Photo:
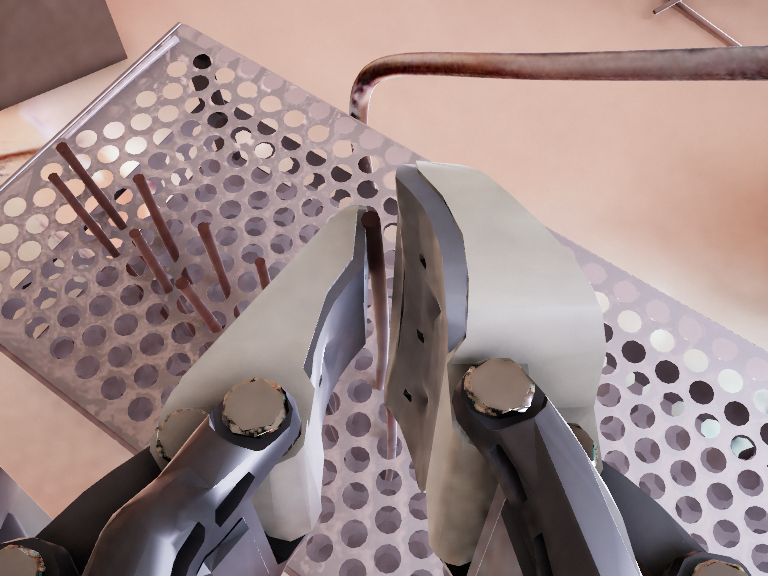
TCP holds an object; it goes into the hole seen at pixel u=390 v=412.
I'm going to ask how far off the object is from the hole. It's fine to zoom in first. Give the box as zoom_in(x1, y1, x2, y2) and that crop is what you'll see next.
zoom_in(320, 340, 440, 460)
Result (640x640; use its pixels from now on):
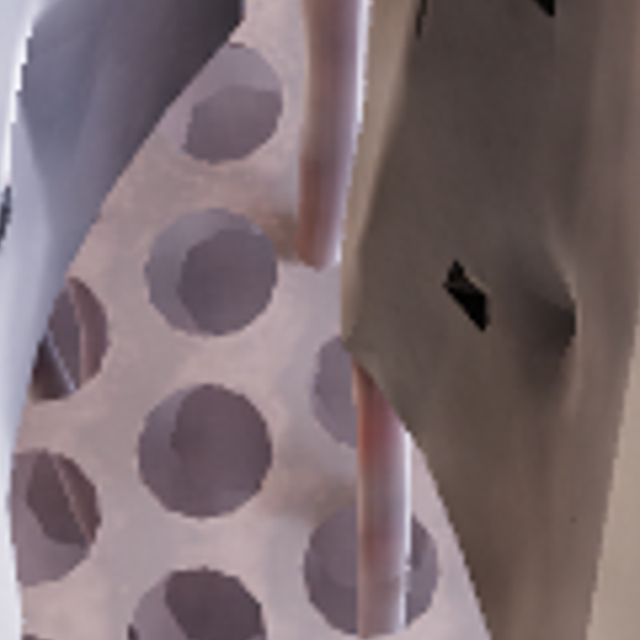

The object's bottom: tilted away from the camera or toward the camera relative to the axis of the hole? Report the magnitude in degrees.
Away, 3 degrees

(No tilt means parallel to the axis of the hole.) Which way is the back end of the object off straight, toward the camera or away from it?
Toward the camera, by 3°.

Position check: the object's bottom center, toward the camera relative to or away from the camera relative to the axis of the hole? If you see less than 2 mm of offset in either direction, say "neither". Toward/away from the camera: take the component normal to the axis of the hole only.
Away

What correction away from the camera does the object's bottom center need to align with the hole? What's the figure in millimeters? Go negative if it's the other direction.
-8.2

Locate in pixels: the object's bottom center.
[319, 247]

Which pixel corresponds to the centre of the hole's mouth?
[374, 385]

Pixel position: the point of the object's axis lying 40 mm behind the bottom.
[309, 63]

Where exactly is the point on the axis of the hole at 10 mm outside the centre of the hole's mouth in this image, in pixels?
[376, 341]

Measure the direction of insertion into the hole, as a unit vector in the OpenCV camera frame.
[0.00, 0.42, 0.91]

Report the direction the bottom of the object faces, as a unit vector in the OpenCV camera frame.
[0.01, 0.36, 0.93]

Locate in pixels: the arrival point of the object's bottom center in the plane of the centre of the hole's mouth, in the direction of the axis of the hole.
[320, 251]

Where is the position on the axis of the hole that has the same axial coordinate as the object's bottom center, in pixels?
[374, 382]
